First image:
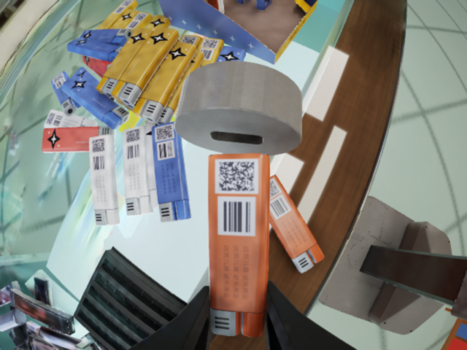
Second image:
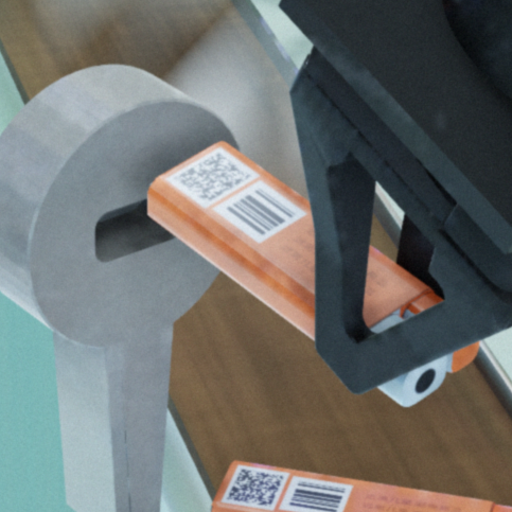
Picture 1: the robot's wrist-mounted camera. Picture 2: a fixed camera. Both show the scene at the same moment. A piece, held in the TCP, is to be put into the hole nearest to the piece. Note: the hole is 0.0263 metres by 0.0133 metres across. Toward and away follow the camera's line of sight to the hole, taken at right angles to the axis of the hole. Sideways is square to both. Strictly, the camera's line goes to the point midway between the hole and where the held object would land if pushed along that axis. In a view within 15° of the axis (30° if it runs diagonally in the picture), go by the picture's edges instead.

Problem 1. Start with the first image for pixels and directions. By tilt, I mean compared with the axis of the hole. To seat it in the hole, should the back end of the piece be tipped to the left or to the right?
left
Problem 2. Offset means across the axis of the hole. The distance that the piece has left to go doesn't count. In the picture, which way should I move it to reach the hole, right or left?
left
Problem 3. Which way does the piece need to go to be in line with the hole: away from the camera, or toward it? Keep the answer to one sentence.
It needs to go away from the camera.
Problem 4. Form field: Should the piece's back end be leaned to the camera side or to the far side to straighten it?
The back end should be leaned 9° to the camera side.
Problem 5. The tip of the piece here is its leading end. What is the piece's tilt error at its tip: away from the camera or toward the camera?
The tip is off by 9° toward the camera.
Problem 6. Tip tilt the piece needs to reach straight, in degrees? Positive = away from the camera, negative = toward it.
+9°
